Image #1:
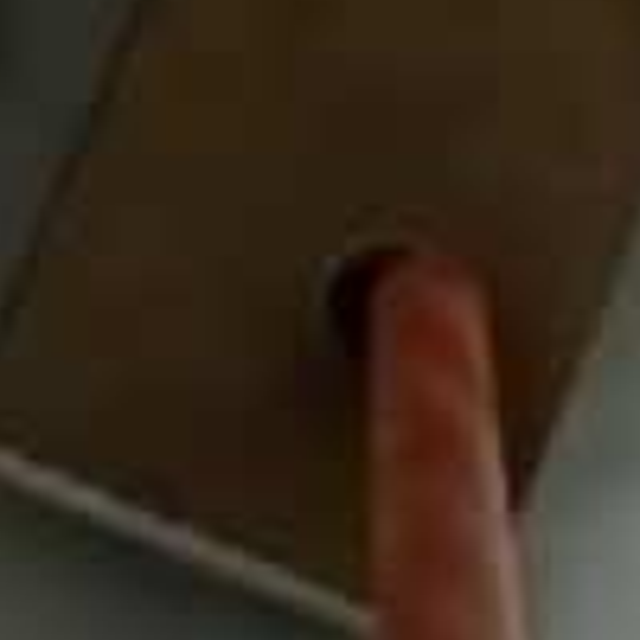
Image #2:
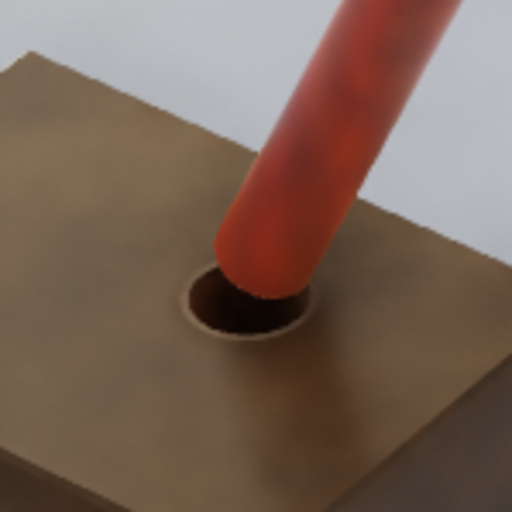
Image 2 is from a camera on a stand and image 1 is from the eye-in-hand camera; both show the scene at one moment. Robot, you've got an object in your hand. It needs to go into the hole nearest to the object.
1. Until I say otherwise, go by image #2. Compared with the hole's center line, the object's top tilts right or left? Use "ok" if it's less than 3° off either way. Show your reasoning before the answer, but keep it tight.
Leading end at (261, 259)
20 mm back along its center line: (342, 111)
If it were straight, that would be at (250, 64)
The difference has a component of 88.6 px right
At about 12.39 px/mm, that's 88.6 / 12.39 = 7.2 mm
Its top leans asin(7.2 / 20) = 21° that way, so its leading end points left
Final answer: right

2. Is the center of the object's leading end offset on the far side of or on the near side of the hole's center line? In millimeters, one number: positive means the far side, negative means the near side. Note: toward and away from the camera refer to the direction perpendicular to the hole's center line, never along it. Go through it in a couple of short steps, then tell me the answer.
Leading end at (261, 259), hole at (249, 297)
Gap along the axis ≈ 1.7 mm
Pushed straight in, it lands at (262, 276)
Its miss has a component of 19.9 px to the far side
Scale that way ≈ 7.48 px/mm
Offset = 19.9 / 7.48 = 2.7 mm
Final answer: 2.7

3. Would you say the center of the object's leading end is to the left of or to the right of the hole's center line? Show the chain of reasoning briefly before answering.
Leading end at (261, 259), hole at (249, 297)
Gap along the axis ≈ 1.7 mm
Pushed straight in, it lands at (262, 276)
Its miss has a component of 14.2 px right
Scale that way ≈ 12.15 px/mm
Offset = 14.2 / 12.15 = 1.2 mm
Final answer: right

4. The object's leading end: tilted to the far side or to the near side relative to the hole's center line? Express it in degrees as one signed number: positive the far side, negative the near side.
14
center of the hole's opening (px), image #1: (387, 305)
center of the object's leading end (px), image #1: (427, 307)
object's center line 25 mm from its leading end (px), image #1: (433, 408)
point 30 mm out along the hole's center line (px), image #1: (440, 250)
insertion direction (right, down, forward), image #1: [-0.12, 0.02, 0.99]
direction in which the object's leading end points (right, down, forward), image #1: [-0.01, -0.39, 0.92]
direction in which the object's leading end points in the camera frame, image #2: [-0.31, 0.60, 0.74]
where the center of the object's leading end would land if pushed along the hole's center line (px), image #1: (424, 310)

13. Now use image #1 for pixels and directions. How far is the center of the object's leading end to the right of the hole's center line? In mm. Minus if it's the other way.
2.9

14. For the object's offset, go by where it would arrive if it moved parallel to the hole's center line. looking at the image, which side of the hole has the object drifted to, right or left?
right

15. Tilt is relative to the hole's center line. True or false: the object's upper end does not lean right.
true
